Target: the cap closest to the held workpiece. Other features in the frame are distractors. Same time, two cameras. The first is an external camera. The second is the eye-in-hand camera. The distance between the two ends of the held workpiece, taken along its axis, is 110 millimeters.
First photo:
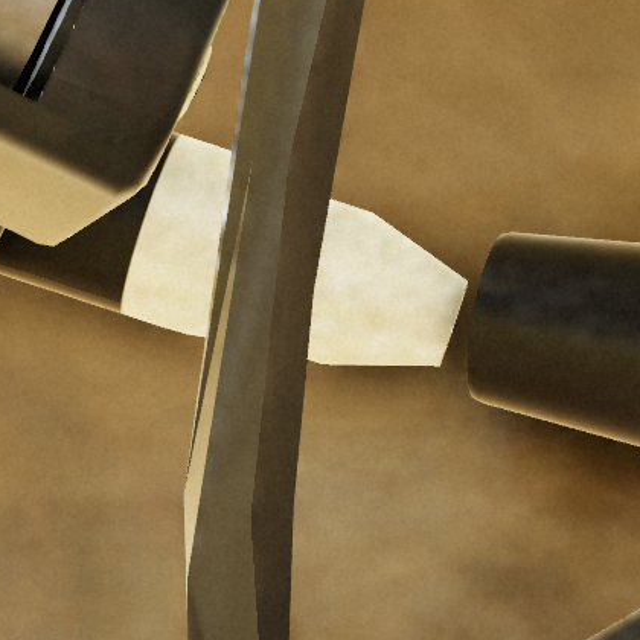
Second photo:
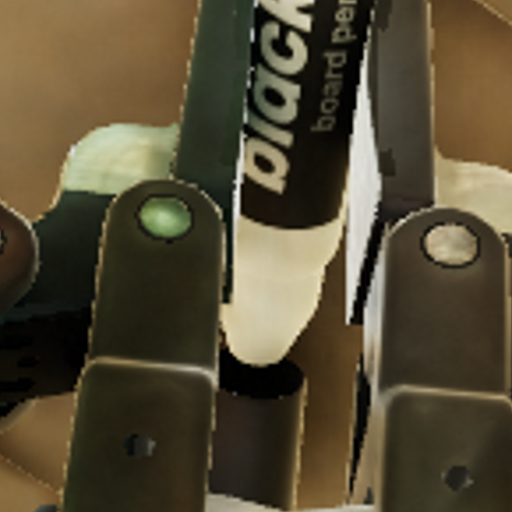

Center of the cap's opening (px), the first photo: (492, 316)
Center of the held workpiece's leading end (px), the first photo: (454, 323)
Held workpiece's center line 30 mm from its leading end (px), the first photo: (137, 219)
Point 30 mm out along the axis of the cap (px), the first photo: (173, 259)
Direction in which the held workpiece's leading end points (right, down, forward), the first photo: [0.94, 0.31, -0.17]
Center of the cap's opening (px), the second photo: (252, 374)
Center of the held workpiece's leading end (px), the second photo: (257, 346)
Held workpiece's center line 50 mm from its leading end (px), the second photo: (306, 55)
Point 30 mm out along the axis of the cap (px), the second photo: (284, 186)
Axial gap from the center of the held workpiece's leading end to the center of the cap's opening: 3.6 mm
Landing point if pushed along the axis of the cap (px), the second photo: (253, 367)
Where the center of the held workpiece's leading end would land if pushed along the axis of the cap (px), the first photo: (493, 330)
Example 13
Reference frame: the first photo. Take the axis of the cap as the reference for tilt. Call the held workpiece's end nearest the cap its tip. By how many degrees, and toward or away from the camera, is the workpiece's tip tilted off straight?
11 degrees, away from the camera.
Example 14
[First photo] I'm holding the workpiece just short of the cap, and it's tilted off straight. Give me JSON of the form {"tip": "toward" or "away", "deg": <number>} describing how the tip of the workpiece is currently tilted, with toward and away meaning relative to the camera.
{"tip": "away", "deg": 11}
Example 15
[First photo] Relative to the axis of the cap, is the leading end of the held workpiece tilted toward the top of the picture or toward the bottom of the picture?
Down
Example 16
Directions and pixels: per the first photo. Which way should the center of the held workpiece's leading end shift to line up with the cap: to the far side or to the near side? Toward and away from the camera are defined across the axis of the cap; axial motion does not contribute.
Near side
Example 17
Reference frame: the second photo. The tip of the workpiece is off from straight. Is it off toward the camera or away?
away
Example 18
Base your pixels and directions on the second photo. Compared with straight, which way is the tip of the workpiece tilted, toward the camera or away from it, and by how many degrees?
Away from the camera, 14°
